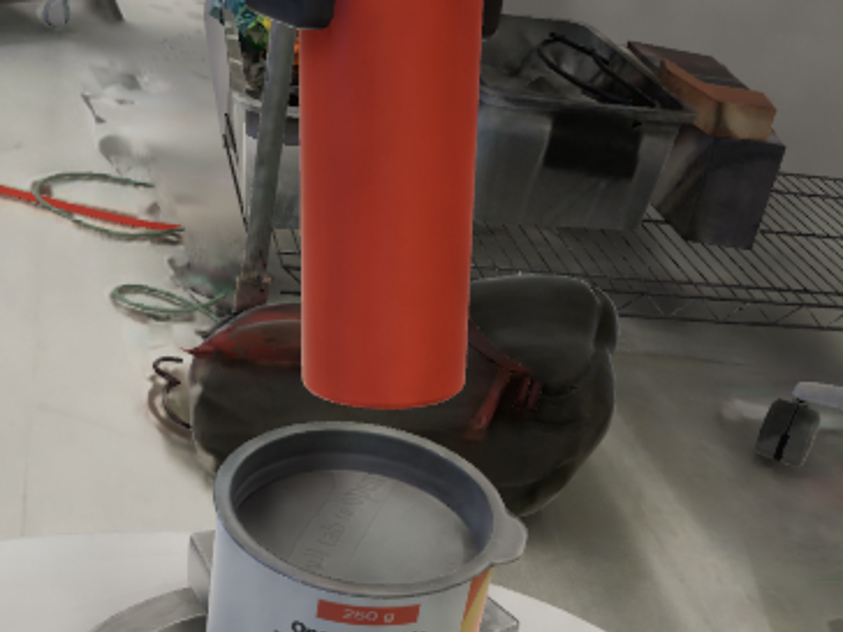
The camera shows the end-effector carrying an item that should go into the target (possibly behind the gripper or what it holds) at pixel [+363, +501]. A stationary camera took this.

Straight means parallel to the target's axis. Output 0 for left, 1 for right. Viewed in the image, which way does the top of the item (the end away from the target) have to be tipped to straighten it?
1
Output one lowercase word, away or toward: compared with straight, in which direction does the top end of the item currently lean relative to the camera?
away
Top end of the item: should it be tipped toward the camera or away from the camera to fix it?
toward
